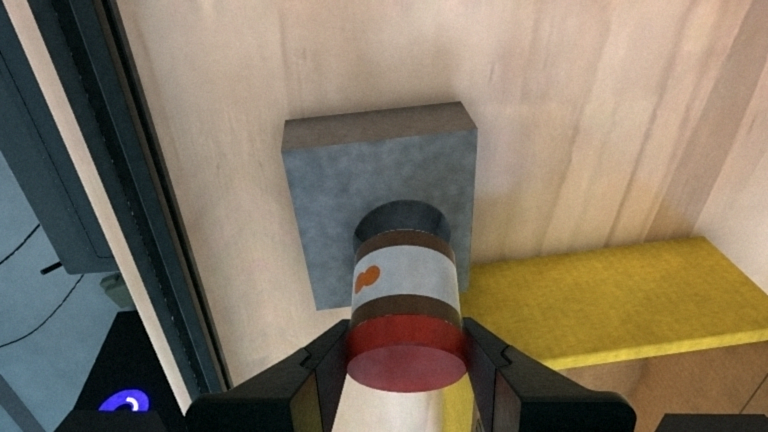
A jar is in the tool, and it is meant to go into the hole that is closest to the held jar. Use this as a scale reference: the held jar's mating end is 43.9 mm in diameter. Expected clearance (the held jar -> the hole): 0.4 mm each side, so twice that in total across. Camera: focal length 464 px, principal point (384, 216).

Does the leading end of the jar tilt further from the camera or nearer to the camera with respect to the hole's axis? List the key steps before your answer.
If it were straight, the jar would be seen about 42° from end-on
It's seen about 54° from end-on
Its rear end leans 54 - 42 = 12° further from the camera, so its leading end points nearer to the camera
So: nearer
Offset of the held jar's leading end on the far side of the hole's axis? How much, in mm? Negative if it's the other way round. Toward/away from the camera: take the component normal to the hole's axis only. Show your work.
Leading end at (404, 257), hole at (402, 240)
Gap along the axis ≈ 7.8 mm
Pushed straight in, it lands at (402, 246)
Its miss has a component of 5.6 px further from the camera
Scale that way ≈ 1.67 px/mm
Offset = 5.6 / 1.67 = 3.4 mm
So: 3.4
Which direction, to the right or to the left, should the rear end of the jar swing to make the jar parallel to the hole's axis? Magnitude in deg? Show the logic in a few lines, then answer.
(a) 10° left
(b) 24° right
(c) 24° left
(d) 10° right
Leading end at (404, 257)
50 mm back along its center line: (406, 366)
If it were straight, that would be at (425, 349)
The difference has a component of 22.9 px to the left
At about 2.73 px/mm, that's 22.9 / 2.73 = 8.4 mm
Its rear end leans asin(8.4 / 50) = 10° that way, so its leading end points to the right
So: d
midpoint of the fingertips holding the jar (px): (406, 320)
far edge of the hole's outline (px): (409, 275)
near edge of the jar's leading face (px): (396, 227)
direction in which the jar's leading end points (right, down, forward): [0.02, -0.76, 0.65]
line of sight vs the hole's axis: 40°
